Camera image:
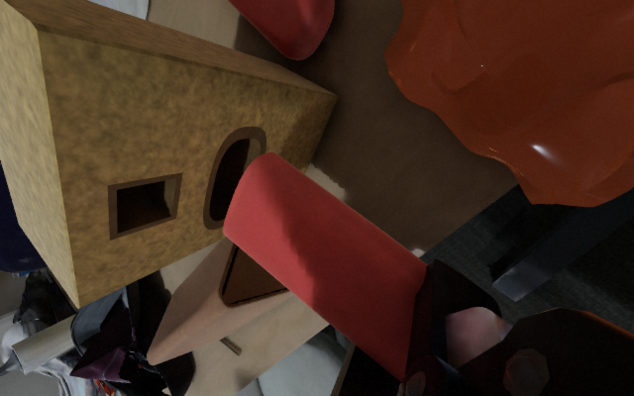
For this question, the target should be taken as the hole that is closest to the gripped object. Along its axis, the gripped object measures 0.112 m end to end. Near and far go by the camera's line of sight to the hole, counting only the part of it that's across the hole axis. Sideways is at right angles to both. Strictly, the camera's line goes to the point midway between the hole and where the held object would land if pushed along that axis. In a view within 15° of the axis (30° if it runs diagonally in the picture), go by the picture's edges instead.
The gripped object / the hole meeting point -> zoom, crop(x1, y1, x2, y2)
crop(100, 50, 430, 380)
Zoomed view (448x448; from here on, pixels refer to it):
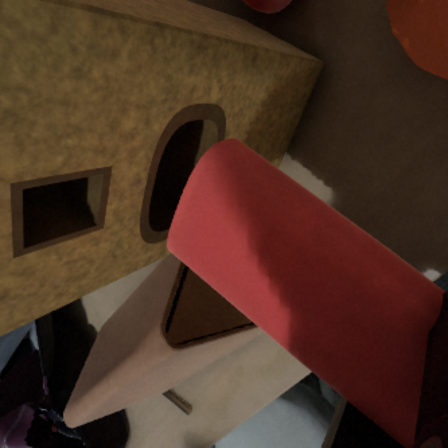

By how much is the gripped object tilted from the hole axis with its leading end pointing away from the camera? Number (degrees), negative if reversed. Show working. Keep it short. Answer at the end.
If it were straight, the gripped object would be seen about 60° from end-on
It's seen about 67° from end-on
Its rear end leans 67 - 60 = 7° away from the camera, so its leading end points towards the camera
=> -7

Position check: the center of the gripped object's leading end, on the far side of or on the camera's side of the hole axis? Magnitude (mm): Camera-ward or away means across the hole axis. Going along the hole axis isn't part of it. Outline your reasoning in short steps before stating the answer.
Leading end at (203, 197), hole at (184, 179)
Gap along the axis ≈ 12.1 mm
Pushed straight in, it lands at (175, 175)
Its miss has a component of 8.4 px towards the camera
Scale that way ≈ 1.94 px/mm
Offset = 8.4 / 1.94 = 4.3 mm
=> camera's side, 4.3 mm

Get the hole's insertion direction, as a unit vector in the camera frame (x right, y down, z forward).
[-0.78, -0.55, 0.29]

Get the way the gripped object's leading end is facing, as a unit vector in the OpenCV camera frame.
[-0.79, -0.58, 0.18]

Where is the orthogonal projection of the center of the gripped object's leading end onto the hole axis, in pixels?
(210, 200)
